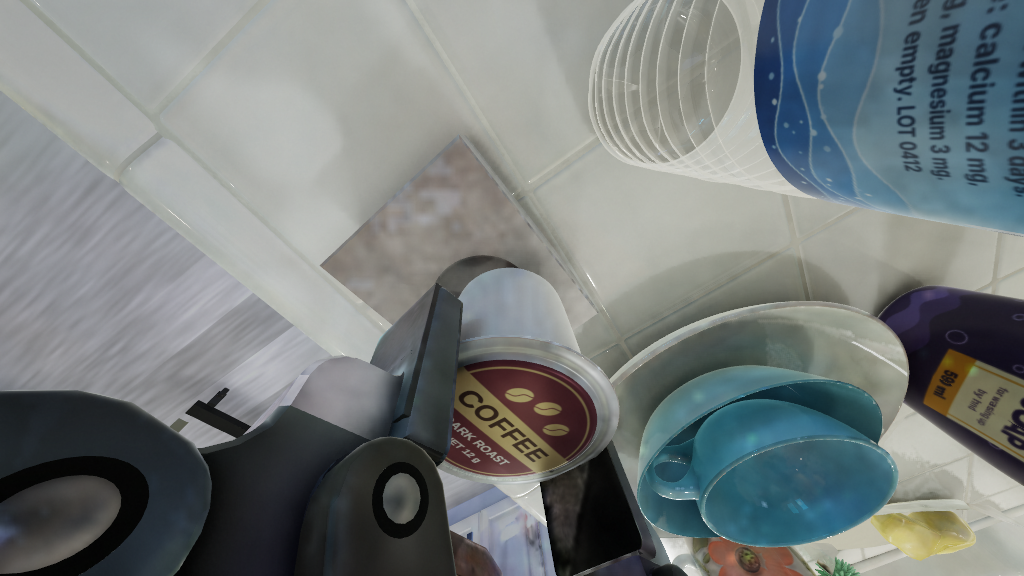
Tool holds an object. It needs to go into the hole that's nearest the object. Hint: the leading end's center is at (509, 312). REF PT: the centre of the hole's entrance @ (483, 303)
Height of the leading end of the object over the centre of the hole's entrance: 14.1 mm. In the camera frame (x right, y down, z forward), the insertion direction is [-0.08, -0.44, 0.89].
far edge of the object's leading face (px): (511, 352)
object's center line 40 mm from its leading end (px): (507, 405)
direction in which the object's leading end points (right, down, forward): [0.00, -0.49, 0.87]
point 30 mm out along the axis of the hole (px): (483, 350)
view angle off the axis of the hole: 29 degrees
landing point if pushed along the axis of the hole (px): (506, 294)

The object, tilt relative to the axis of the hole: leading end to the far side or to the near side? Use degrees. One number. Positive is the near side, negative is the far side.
+3

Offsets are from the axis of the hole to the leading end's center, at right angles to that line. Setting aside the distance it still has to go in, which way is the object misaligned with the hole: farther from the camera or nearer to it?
Nearer

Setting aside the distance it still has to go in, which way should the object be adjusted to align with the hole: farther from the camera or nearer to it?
Farther
